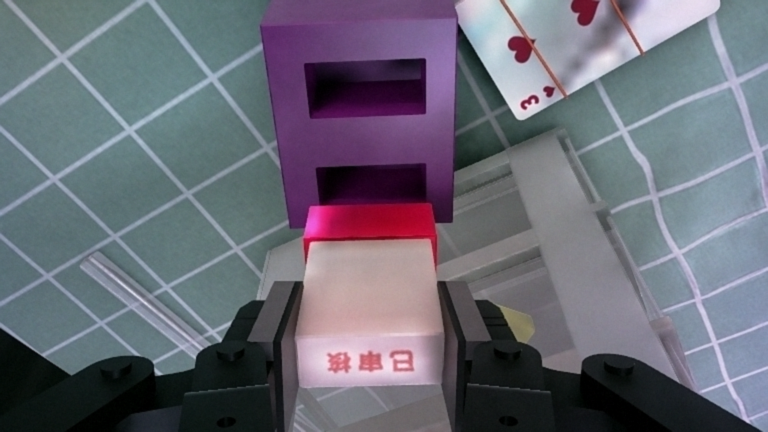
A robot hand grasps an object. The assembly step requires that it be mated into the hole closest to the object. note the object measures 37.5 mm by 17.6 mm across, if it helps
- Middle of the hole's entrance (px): x=372, y=188
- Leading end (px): x=371, y=229
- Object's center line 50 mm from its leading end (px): x=370, y=324
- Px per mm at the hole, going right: 2.7
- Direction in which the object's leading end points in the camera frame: [-0.01, -0.45, 0.89]
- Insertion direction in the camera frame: [-0.01, -0.56, 0.83]
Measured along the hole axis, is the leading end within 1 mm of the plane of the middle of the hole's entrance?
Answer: No
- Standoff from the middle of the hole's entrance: 35.8 mm
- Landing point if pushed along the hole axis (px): x=371, y=171
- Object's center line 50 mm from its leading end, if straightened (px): x=370, y=344
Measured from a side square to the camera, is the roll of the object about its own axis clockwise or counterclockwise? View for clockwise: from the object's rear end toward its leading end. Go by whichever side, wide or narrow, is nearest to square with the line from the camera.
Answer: Counterclockwise
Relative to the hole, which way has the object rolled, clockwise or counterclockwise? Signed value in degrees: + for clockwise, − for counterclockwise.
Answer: 1
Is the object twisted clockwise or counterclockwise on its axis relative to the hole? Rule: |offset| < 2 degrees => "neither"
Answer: neither
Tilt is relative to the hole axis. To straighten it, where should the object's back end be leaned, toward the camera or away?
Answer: It should be leaned away from the camera.
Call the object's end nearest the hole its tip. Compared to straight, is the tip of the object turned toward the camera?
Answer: No
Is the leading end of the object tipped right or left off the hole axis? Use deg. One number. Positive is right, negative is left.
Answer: 0
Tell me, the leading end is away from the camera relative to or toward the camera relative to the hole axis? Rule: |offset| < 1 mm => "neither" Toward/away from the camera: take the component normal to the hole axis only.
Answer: Toward
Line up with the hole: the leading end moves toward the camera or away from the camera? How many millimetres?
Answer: Away, 7.2 mm
